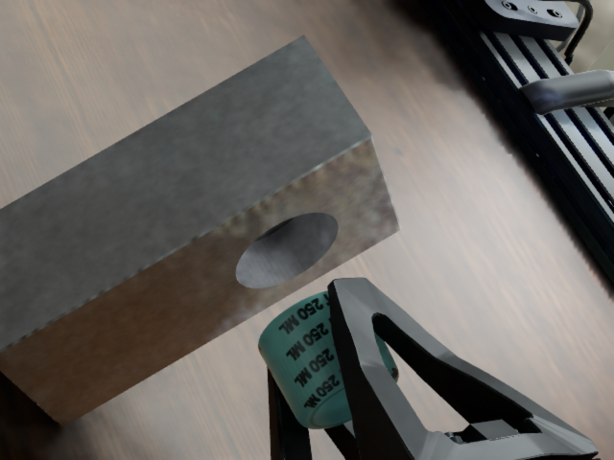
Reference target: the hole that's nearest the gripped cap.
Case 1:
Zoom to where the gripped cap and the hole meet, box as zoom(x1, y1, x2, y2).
zoom(160, 200, 420, 460)
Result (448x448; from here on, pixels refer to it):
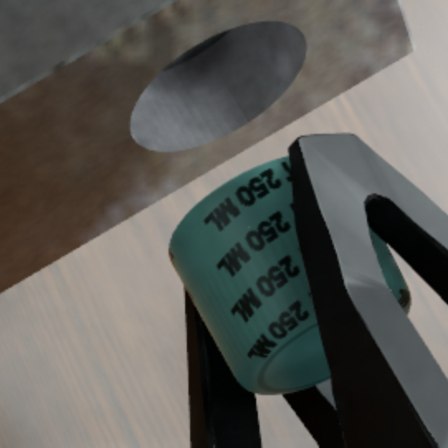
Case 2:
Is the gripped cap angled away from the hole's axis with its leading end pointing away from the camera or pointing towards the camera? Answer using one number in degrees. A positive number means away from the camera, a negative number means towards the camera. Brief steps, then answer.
If it were straight, the gripped cap would be seen about 65° from end-on
It's seen about 66° from end-on
Its back end leans 66 - 65 = 1° away from the camera, so its leading end points towards the camera
Final answer: -1
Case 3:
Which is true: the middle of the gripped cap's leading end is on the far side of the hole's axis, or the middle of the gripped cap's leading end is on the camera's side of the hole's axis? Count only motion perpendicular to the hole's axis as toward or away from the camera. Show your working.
Leading end at (255,206), hole at (219,87)
Gap along the axis ≈ 22.1 mm
Pushed straight in, it lands at (194,106)
Its miss has a component of 3.4 px away from the camera
Scale that way ≈ 2.73 px/mm
Offset = 3.4 / 2.73 = 1.2 mm
Final answer: Far side
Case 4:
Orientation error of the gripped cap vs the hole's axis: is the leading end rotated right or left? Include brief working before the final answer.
Leading end at (255,206)
20 mm back along its center line: (307,305)
If it were straight, that would be at (312,301)
The difference has a component of 5.9 px left
At about 6.12 px/mm, that's 5.9 / 6.12 = 1.0 mm
Its back end leans asin(1.0 / 20) = 3° that way, so its leading end points right
Final answer: Right
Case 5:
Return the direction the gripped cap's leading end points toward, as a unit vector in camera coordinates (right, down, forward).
[-0.43, -0.78, 0.45]
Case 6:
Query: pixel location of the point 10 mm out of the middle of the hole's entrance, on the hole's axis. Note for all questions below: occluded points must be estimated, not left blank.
(246,132)
